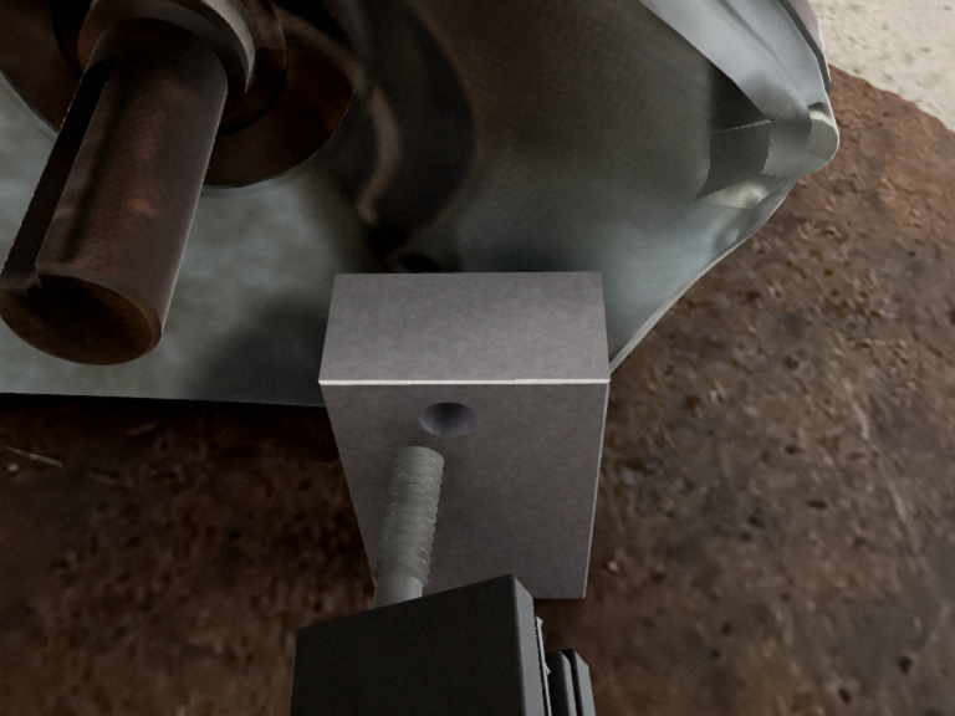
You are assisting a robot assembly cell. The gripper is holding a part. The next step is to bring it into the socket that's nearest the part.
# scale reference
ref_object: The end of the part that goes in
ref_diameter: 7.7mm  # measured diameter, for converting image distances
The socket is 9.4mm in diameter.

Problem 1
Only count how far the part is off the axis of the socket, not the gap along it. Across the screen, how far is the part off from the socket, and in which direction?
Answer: 4.4 mm to the left
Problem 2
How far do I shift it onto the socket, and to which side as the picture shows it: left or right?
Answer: 4.4 mm to the right
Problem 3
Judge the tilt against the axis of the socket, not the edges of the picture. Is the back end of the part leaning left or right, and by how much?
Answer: Left, 4°
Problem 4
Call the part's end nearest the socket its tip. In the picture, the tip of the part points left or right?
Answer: right
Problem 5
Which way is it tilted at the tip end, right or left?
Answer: right
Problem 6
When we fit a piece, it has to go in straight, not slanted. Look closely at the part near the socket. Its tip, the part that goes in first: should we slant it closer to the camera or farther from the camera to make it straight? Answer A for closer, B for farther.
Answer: B
